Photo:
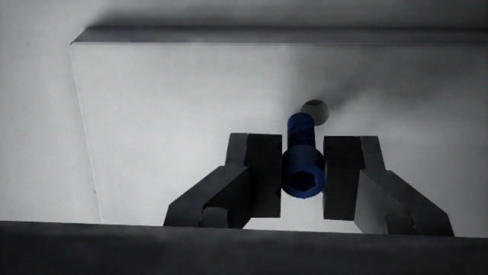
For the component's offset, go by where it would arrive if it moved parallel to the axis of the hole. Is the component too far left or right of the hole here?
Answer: left
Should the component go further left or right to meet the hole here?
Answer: right
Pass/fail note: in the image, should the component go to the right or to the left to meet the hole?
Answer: To the right
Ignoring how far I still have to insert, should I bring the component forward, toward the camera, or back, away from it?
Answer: I should bring it forward.
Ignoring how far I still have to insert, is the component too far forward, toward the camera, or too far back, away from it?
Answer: It's too far back.
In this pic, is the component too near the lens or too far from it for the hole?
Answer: Too far
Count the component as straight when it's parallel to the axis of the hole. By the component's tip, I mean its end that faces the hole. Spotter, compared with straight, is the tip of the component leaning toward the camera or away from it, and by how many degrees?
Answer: Toward the camera, 5.9°
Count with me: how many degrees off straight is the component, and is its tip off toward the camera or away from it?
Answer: 5.9 degrees, toward the camera.
